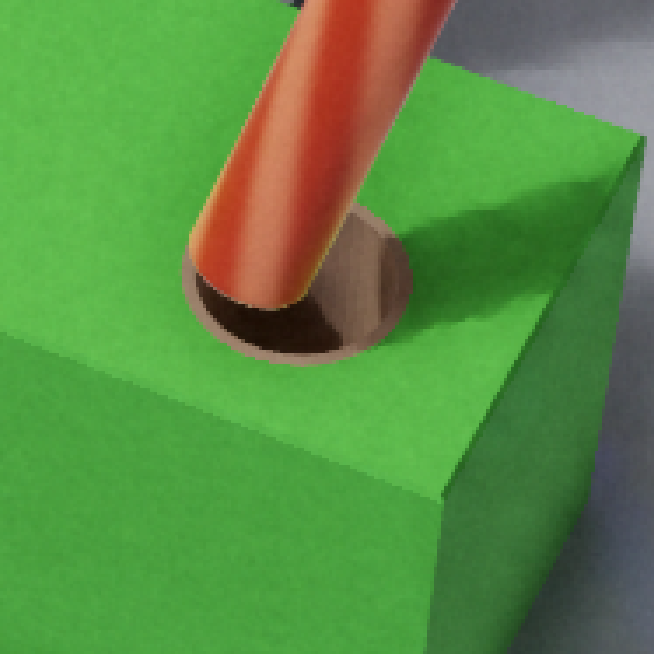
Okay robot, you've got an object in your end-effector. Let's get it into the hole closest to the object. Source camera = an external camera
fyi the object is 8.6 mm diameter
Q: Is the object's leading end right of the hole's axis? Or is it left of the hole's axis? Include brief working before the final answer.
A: Leading end at (246, 267), hole at (296, 275)
Gap along the axis ≈ 6.2 mm
Pushed straight in, it lands at (242, 327)
Its miss has a component of 50.0 px left
Scale that way ≈ 14.86 px/mm
Offset = 50.0 / 14.86 = 3.4 mm
Final answer: left
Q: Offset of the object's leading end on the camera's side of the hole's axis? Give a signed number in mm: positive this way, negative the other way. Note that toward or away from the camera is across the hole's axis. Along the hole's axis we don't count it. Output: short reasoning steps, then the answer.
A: Leading end at (246, 267), hole at (296, 275)
Gap along the axis ≈ 6.2 mm
Pushed straight in, it lands at (242, 327)
Its miss has a component of 56.0 px toward the camera
Scale that way ≈ 11.45 px/mm
Offset = 56.0 / 11.45 = 4.9 mm
Final answer: +4.9
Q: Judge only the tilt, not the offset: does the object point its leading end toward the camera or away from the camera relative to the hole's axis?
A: toward
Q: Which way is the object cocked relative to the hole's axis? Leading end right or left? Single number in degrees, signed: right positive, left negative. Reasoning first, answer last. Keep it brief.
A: Leading end at (246, 267)
10 mm back along its center line: (303, 155)
If it were straight, that would be at (254, 168)
The difference has a component of 47.6 px right
At about 15.41 px/mm, that's 47.6 / 15.41 = 3.1 mm
Its rear end leans asin(3.1 / 10) = 18° that way, so its leading end points left
Final answer: -18
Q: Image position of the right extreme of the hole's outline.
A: (398, 283)
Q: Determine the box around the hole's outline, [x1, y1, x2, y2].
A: [195, 198, 397, 354]
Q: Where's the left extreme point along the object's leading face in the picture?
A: (186, 246)
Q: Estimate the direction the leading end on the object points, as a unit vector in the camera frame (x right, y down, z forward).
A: [-0.35, 0.70, 0.62]
